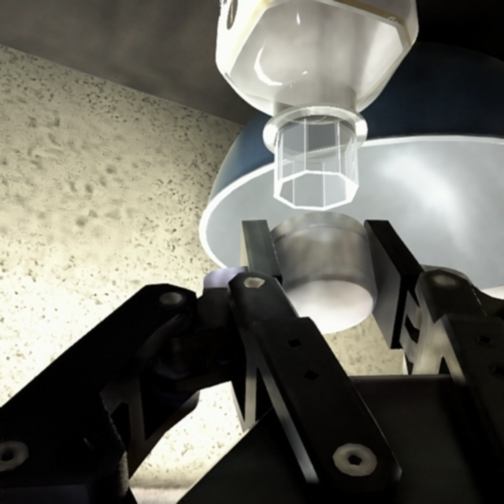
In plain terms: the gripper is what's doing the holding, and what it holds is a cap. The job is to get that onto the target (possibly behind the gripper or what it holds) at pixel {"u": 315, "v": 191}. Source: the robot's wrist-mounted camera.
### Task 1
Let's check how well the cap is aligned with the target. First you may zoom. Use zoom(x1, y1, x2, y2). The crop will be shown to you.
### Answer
zoom(190, 120, 440, 370)
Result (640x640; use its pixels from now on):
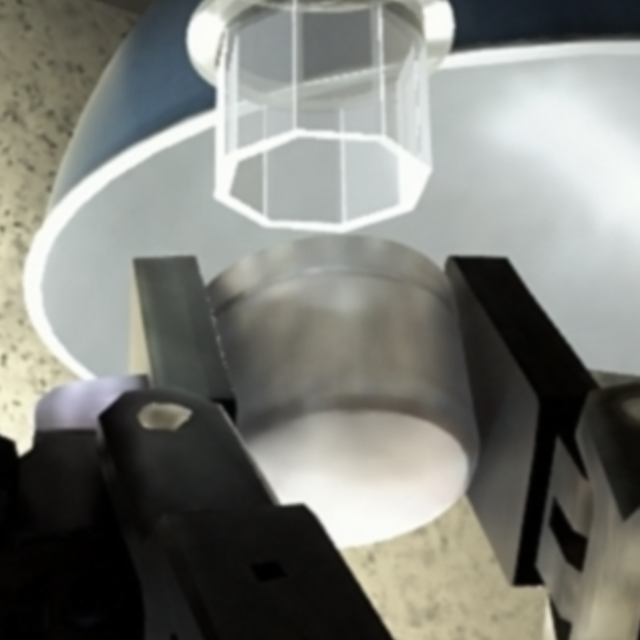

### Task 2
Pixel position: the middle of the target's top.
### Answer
(320, 184)

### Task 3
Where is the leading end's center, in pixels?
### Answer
(319, 324)

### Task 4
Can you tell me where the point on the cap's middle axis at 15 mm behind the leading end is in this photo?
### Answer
(335, 430)

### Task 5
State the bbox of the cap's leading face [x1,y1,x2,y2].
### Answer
[184, 232, 456, 403]

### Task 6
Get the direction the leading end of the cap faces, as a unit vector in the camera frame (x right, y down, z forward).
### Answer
[-0.05, -0.78, 0.62]

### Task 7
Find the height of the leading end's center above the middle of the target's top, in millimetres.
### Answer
18.2

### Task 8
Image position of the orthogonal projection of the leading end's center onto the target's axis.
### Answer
(321, 323)

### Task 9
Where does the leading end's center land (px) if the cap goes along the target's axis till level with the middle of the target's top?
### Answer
(317, 184)

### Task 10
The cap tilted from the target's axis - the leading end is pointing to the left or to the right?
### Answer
Left

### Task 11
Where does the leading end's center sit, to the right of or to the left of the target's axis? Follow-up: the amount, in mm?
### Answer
0.3 mm left

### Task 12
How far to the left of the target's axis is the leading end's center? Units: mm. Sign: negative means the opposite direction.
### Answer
+0.3

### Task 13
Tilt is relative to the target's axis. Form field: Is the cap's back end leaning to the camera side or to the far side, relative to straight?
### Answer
The back end leans 16° to the camera side.

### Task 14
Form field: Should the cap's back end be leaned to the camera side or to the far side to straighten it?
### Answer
The back end should be leaned 16° to the far side.
